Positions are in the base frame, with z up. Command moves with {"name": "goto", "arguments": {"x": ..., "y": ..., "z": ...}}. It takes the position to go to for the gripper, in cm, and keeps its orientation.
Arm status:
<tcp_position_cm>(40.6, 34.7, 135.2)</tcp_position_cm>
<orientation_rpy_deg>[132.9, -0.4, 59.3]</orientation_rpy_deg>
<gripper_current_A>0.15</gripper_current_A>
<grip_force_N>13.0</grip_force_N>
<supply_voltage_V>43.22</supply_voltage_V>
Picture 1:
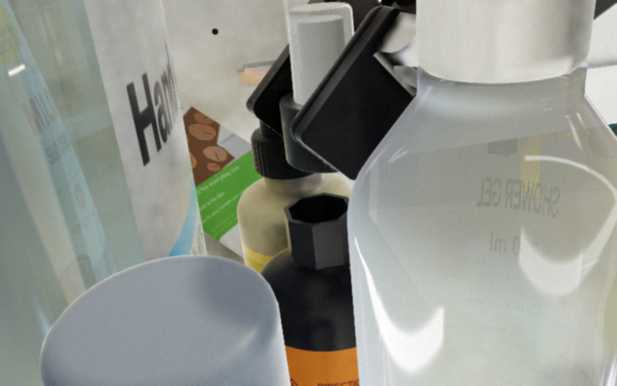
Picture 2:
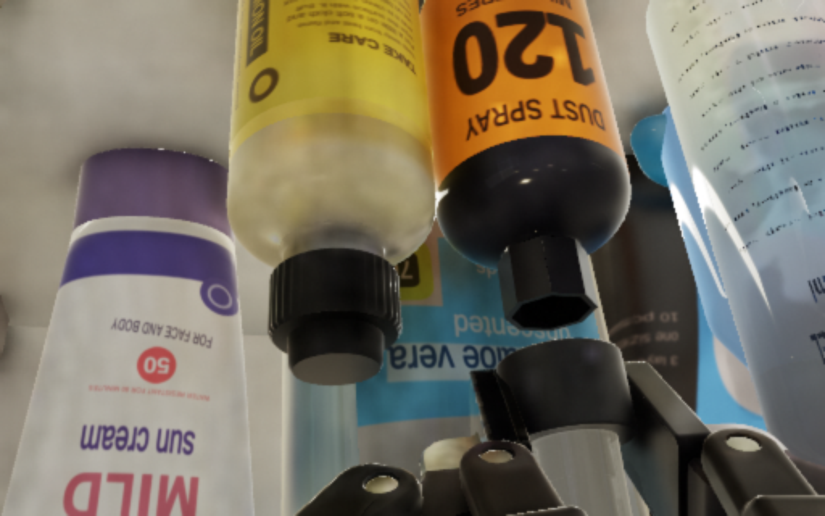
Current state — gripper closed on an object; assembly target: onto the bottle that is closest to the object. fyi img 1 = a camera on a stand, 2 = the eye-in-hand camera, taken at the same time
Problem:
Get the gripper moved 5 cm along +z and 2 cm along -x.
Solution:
{"name": "goto", "arguments": {"x": 38.6, "y": 34.7, "z": 140.2}}
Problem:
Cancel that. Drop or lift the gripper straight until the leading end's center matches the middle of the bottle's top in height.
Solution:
{"name": "goto", "arguments": {"x": 40.6, "y": 34.7, "z": 133.8}}
